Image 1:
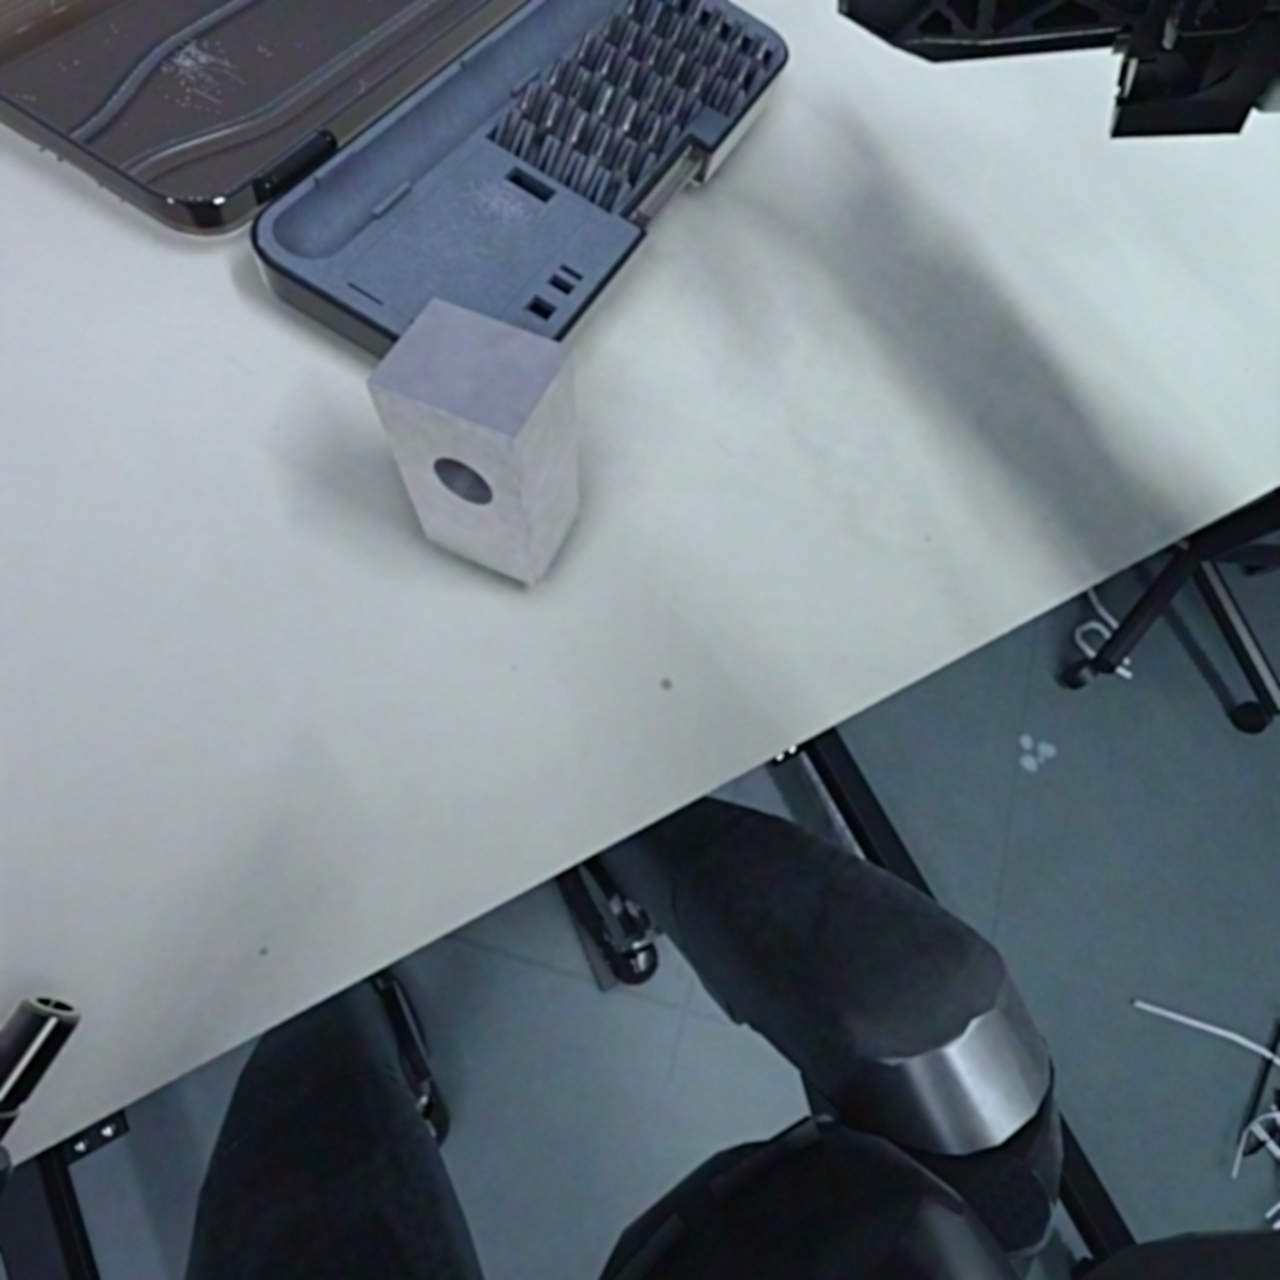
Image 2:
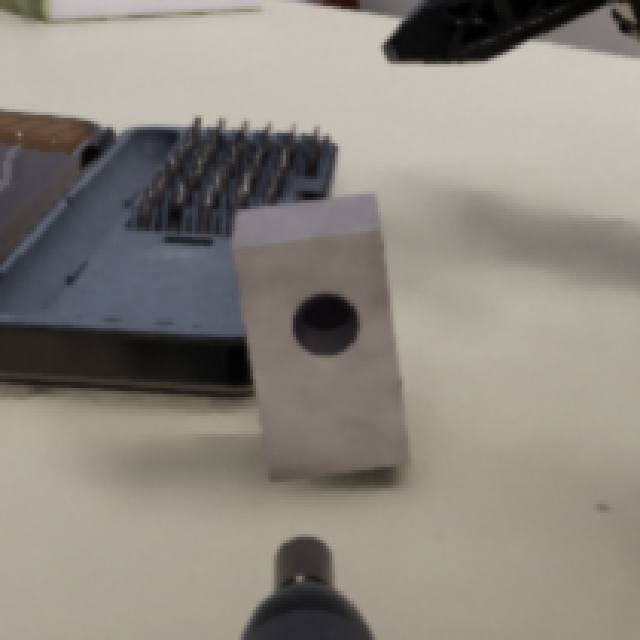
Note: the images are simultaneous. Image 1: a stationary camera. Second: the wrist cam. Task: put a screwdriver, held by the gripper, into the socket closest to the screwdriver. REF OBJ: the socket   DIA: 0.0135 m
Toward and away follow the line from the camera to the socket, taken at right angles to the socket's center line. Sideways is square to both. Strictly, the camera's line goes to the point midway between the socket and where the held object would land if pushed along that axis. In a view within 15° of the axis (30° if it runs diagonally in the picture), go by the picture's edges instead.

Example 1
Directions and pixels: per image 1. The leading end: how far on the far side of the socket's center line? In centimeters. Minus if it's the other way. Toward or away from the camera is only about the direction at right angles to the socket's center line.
-0.6

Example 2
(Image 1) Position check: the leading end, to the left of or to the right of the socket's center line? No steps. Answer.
left

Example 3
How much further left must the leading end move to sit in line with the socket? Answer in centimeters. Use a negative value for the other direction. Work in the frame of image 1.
-0.6

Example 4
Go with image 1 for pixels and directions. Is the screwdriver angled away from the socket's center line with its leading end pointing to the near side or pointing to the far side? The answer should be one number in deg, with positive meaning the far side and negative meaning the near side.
2
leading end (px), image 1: (55, 1004)
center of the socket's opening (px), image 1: (463, 482)
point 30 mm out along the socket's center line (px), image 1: (383, 601)
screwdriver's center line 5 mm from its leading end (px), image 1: (26, 1046)
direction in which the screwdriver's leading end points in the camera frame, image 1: [0.36, -0.82, 0.44]
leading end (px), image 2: (303, 561)
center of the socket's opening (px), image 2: (325, 325)
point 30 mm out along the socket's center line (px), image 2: (326, 386)
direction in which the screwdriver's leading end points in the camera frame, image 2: [-0.08, -0.25, 0.97]
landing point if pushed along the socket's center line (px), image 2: (307, 286)
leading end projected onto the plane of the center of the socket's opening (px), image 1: (444, 449)
